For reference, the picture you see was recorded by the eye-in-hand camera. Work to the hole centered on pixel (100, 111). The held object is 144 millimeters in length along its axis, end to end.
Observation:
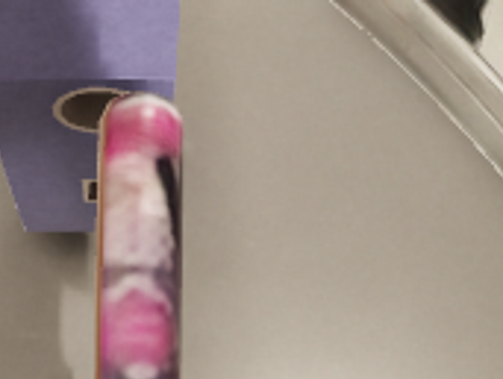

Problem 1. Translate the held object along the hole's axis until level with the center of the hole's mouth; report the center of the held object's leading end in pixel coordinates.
[144, 63]

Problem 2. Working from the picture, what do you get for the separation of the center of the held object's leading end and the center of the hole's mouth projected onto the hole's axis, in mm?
11.4 mm

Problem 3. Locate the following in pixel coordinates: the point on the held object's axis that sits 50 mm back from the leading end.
[138, 341]

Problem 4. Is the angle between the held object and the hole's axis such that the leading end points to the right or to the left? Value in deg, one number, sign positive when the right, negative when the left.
-2

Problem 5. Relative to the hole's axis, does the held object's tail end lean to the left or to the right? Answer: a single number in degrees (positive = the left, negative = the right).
-2

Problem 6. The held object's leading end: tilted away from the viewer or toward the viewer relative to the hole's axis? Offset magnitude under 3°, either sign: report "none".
Toward

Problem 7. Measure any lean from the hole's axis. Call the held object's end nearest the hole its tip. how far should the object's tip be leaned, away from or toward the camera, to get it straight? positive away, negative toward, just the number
+10°

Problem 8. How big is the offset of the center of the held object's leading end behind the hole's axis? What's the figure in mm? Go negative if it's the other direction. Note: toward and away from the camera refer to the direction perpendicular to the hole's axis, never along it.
-19.2

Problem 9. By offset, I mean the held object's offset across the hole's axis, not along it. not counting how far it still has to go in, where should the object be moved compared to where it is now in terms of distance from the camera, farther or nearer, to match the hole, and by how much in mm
farther, 19.2 mm

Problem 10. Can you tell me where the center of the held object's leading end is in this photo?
[142, 103]

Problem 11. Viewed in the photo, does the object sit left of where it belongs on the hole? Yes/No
No
